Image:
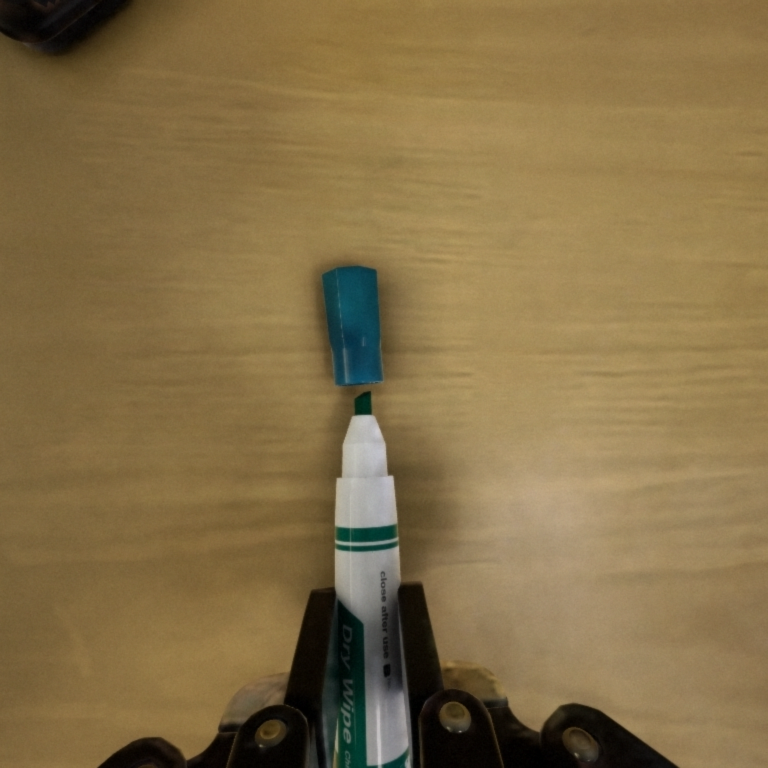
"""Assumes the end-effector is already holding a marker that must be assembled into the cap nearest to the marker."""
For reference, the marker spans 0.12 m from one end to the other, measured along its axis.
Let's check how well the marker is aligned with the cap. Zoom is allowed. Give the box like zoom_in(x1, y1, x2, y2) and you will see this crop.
zoom_in(300, 350, 440, 490)
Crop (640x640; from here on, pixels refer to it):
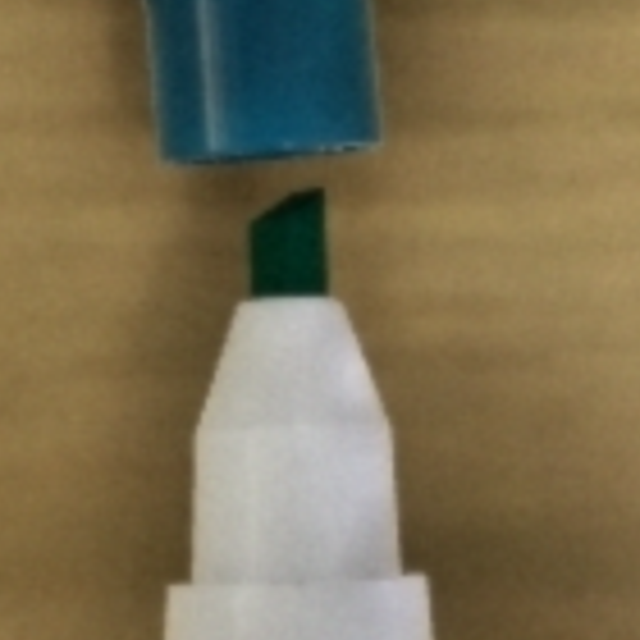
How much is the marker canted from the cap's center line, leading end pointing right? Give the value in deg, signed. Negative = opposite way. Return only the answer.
3.4
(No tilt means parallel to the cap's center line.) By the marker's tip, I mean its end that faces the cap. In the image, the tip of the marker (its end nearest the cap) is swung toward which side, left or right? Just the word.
right
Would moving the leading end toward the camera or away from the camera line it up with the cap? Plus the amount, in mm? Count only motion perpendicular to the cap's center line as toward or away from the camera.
Can't tell exactly from this view: probably between 24 mm toward and 6 mm away. A closer look or another angle would help.
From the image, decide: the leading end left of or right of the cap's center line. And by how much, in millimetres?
1 mm right
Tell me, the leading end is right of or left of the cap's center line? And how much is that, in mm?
1 mm right
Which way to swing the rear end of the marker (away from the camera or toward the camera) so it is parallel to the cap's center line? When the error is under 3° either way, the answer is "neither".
Away
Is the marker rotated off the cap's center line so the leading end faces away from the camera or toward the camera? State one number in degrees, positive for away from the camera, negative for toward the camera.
9.1
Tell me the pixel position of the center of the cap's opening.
(271, 155)
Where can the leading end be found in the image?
(295, 186)
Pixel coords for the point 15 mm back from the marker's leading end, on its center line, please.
(301, 423)
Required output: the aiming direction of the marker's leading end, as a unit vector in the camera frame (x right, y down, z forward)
[-0.04, -0.98, 0.20]
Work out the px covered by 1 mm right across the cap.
15.5
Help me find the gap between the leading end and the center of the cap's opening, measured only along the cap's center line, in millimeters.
2
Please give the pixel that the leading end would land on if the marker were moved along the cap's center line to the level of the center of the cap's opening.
(292, 152)
